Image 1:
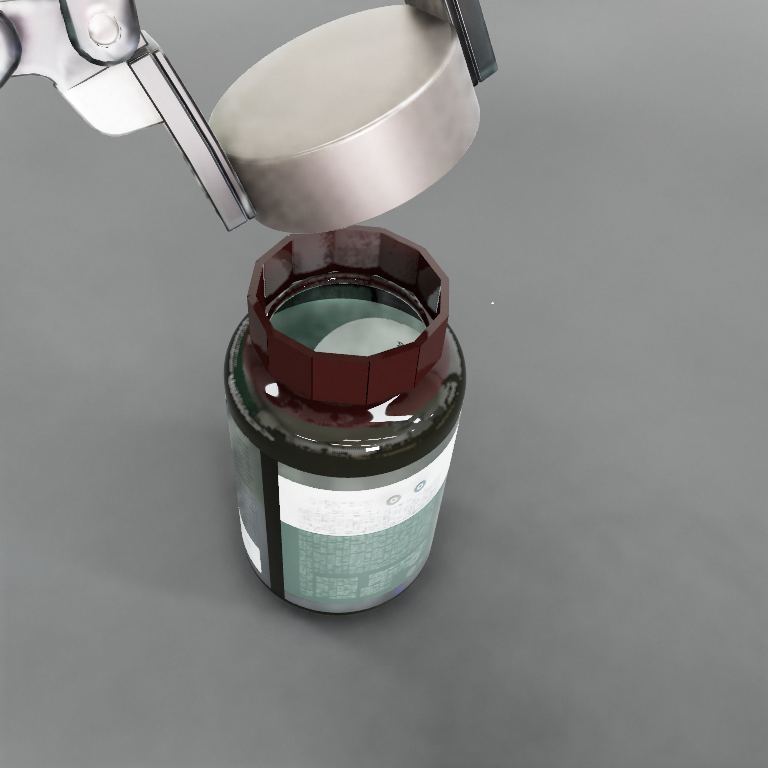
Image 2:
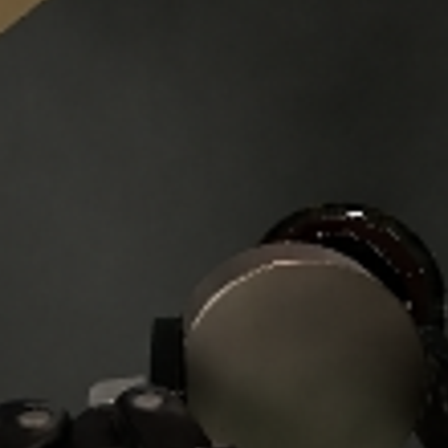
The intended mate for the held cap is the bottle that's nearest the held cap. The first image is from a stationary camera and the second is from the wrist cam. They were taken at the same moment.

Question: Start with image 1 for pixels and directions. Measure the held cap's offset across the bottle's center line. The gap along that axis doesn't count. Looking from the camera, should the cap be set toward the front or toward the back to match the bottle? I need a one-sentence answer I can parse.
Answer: It should be set toward the front.
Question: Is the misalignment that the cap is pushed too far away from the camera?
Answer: Yes
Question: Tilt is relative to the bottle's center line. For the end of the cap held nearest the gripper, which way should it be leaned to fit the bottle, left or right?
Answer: right
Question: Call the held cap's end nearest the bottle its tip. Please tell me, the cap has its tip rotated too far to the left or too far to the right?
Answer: Too far to the right.
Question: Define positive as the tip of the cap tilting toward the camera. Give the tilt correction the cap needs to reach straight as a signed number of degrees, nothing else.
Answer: -3
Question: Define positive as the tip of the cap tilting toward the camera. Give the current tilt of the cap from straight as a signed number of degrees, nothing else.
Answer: 3
